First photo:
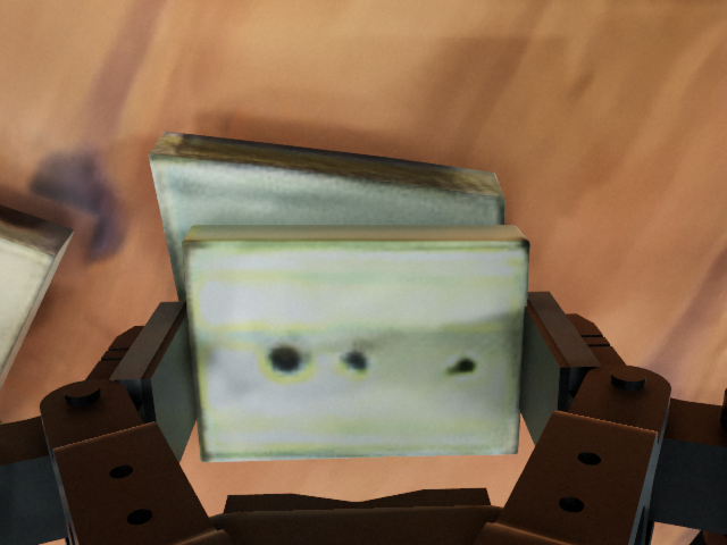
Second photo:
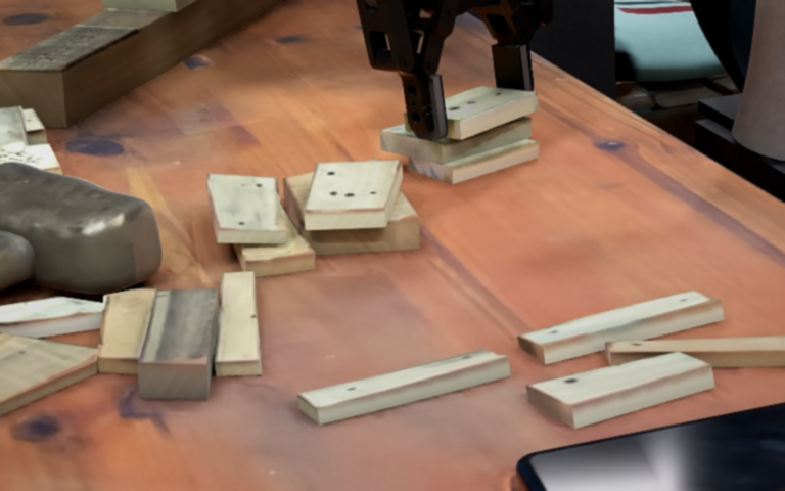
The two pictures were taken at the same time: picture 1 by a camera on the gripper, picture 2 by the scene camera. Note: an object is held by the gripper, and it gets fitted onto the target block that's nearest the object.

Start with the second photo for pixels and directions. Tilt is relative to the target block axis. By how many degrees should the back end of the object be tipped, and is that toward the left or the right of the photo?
4°, toward the right.

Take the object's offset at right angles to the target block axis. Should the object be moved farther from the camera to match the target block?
Yes

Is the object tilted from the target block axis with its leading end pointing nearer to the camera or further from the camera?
nearer

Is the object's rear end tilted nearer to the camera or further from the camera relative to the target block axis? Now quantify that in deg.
further, 2°
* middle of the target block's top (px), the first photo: (337, 283)
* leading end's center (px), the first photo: (355, 332)
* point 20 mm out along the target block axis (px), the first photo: (337, 330)
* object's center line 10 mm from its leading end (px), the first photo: (355, 353)
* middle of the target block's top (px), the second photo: (455, 123)
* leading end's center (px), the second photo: (472, 121)
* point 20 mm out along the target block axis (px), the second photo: (454, 90)
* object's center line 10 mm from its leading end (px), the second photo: (470, 104)
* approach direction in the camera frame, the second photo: [0.06, 0.94, 0.35]
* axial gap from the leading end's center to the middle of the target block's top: 3 mm
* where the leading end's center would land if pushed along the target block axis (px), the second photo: (472, 125)
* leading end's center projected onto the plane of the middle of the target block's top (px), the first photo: (354, 326)
